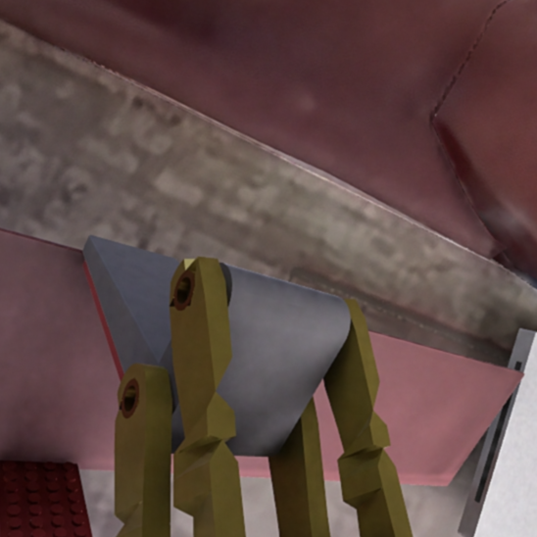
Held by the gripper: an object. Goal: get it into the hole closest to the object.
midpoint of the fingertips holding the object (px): x=77, y=362

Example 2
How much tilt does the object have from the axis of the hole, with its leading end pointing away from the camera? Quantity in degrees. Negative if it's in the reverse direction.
10

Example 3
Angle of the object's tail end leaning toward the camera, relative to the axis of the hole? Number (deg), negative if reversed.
10
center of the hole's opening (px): x=498, y=430
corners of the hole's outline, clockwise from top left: x=516, y=360, x=522, y=361, x=479, y=503, x=474, y=500

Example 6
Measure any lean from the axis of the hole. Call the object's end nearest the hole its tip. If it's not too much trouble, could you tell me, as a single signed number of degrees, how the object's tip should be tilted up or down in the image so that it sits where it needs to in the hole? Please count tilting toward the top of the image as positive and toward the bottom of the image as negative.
-3°
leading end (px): x=484, y=431

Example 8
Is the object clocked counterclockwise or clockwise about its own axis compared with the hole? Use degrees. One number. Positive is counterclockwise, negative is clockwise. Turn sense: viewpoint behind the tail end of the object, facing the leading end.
-22
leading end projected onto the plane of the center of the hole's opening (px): x=498, y=434
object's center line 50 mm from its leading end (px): x=414, y=420
